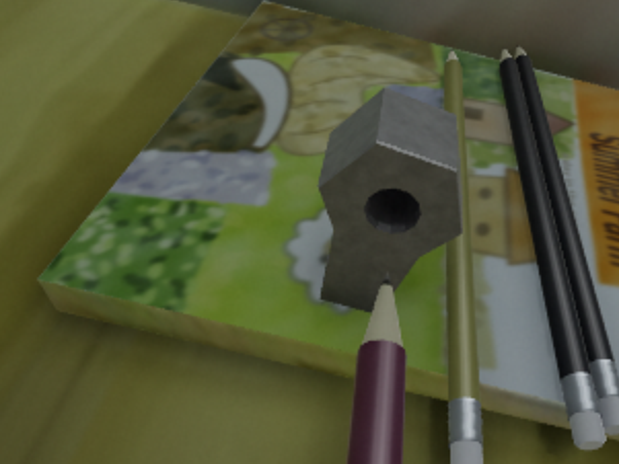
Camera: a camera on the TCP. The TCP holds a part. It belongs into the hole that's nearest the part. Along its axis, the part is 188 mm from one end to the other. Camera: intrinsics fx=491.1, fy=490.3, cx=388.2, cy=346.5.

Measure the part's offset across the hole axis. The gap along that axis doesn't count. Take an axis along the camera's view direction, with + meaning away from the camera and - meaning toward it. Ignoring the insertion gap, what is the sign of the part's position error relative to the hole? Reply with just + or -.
-

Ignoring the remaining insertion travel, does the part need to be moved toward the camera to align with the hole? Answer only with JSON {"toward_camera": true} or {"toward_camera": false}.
{"toward_camera": false}
